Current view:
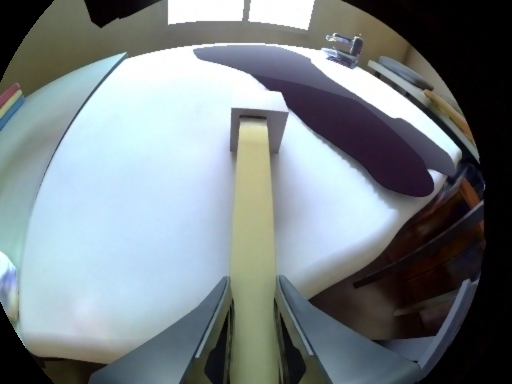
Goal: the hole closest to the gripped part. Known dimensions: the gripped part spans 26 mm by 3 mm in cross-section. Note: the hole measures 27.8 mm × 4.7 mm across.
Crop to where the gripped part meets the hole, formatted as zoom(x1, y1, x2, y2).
zoom(190, 90, 290, 190)
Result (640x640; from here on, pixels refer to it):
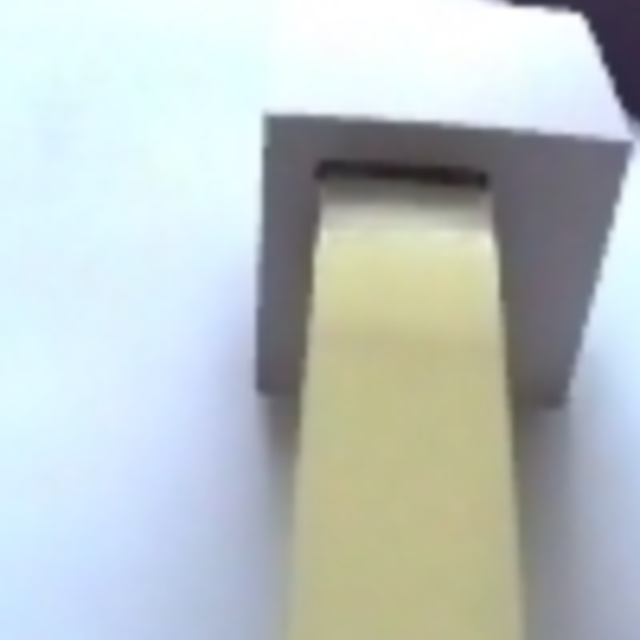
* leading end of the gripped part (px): (407,189)
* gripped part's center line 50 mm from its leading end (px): (406,407)
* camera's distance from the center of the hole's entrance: 19.8 cm
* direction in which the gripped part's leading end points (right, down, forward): [0.00, -0.82, 0.58]
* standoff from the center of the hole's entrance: 4.3 mm
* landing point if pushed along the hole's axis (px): (406,175)
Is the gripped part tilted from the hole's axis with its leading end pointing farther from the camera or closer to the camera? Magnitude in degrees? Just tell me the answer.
closer, 1°
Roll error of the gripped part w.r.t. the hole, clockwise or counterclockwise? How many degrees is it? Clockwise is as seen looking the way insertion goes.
0°
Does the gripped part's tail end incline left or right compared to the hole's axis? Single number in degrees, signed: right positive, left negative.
-3
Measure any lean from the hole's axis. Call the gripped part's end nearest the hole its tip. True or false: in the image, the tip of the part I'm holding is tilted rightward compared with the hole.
True
